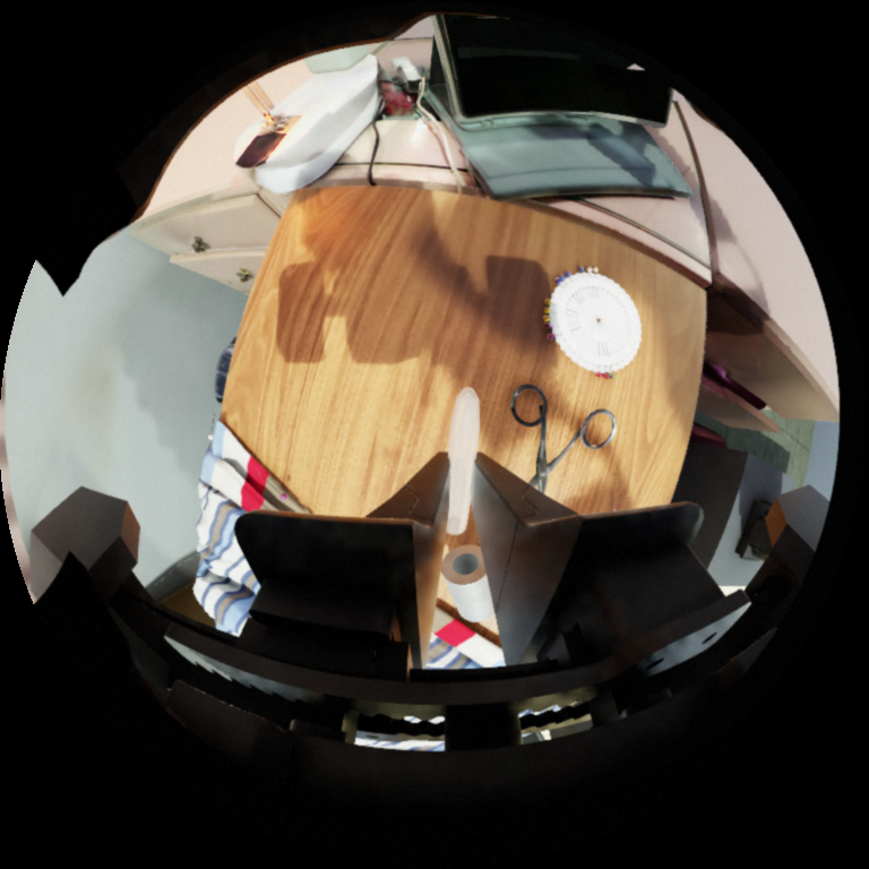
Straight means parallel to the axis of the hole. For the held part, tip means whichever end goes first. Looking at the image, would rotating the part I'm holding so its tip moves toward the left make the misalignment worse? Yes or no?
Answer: Yes
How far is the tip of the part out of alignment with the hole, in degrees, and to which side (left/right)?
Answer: 12.6 degrees, left
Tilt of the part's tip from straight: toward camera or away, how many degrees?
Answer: Away, 12.4°
